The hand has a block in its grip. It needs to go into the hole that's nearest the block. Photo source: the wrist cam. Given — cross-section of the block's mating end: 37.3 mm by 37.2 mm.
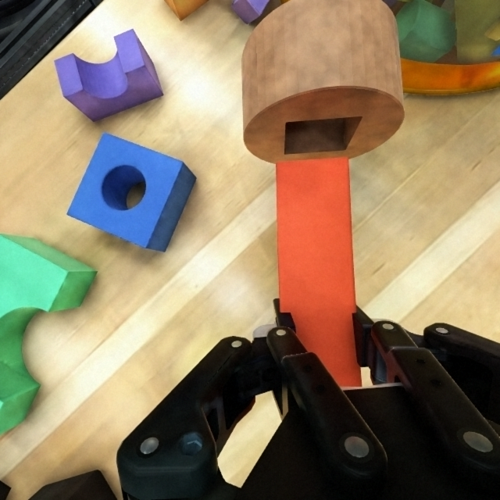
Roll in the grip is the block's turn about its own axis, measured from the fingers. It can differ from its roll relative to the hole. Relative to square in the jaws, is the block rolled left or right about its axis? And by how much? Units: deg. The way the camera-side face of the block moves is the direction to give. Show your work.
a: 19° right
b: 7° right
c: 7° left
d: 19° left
Across its leading end, its midline runs from (276, 174) to (342, 169)
Square in the fingers, that would run from (276, 172) to (341, 171)
So it's rolled about 7° left
Answer: c
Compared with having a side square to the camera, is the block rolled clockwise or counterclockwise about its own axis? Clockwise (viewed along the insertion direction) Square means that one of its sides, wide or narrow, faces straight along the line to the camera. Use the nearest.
Clockwise
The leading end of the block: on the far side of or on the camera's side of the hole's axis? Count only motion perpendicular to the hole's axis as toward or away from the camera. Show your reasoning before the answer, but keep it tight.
Leading end at (308, 172), hole at (318, 137)
Gap along the axis ≈ 21.4 mm
Pushed straight in, it lands at (307, 136)
Its miss has a component of 2.9 px towards the camera
Scale that way ≈ 0.81 px/mm
Offset = 2.9 / 0.81 = 3.6 mm
Answer: Camera's side
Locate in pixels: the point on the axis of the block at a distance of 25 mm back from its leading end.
(310, 214)
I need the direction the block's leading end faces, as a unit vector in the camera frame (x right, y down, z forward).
[-0.02, -1.00, 0.09]
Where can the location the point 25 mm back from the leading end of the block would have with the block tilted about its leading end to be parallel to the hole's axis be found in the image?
(311, 214)
